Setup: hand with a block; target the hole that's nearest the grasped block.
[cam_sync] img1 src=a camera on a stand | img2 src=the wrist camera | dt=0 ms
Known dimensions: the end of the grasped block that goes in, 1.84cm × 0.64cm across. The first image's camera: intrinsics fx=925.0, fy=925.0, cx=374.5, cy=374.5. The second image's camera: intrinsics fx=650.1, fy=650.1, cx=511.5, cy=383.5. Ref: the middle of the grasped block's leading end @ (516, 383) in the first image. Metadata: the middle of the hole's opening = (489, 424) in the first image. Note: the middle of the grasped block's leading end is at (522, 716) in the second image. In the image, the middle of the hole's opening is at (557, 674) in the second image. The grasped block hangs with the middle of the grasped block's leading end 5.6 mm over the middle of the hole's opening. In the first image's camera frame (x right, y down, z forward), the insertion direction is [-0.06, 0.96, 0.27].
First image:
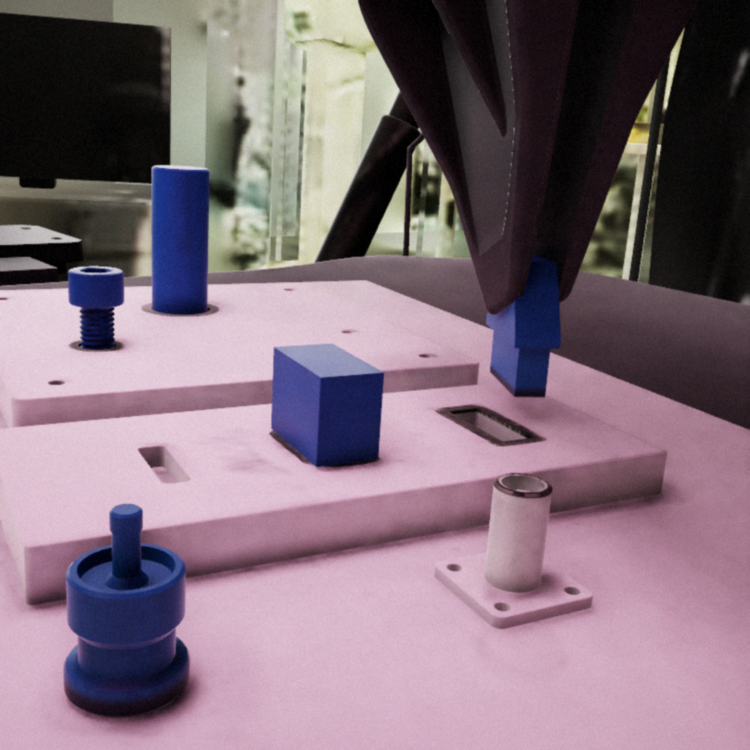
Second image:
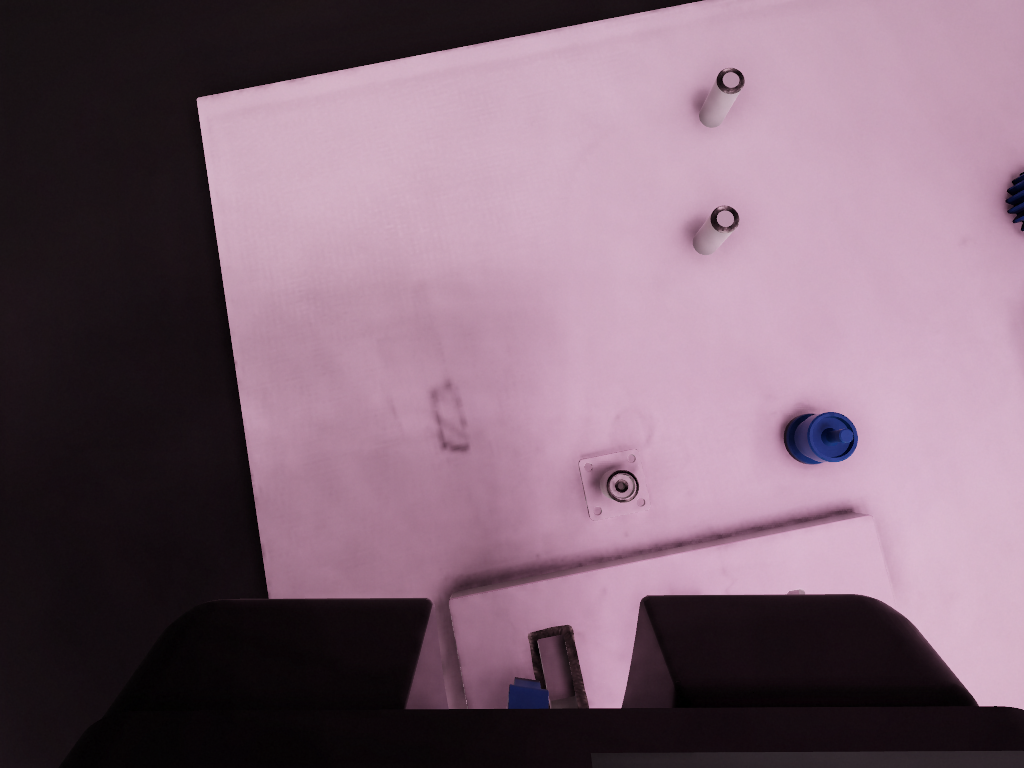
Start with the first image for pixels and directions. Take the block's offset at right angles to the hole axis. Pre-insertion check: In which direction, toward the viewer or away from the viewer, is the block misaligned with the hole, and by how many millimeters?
Away from the viewer, 11.7 mm

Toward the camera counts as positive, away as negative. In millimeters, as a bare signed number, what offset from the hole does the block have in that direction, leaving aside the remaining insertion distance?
-11.7

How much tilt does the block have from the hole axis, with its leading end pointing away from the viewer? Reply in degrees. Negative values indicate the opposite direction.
0

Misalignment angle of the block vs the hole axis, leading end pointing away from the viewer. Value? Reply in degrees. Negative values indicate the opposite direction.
0

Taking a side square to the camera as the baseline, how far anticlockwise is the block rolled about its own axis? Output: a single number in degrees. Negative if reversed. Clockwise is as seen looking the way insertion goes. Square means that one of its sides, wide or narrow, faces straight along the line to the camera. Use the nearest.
19

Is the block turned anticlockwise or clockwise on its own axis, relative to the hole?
clockwise

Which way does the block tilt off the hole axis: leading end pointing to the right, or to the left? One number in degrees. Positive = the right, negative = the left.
0

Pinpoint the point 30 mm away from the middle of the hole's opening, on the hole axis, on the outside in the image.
(504, 275)

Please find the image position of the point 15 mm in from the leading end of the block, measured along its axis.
(523, 313)

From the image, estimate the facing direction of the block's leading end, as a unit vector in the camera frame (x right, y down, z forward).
[-0.05, 0.96, 0.27]

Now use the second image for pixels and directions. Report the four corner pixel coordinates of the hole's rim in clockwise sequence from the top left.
(536, 639), (564, 633), (579, 709), (551, 715)

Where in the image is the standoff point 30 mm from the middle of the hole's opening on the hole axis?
(565, 718)

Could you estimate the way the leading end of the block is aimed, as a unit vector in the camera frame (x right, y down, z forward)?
[0.00, 0.13, 0.99]

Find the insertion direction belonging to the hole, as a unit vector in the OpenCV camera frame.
[0.01, 0.12, 0.99]

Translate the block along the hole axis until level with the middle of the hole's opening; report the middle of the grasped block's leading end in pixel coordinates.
(522, 708)

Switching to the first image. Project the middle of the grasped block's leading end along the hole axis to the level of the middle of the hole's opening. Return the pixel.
(513, 409)
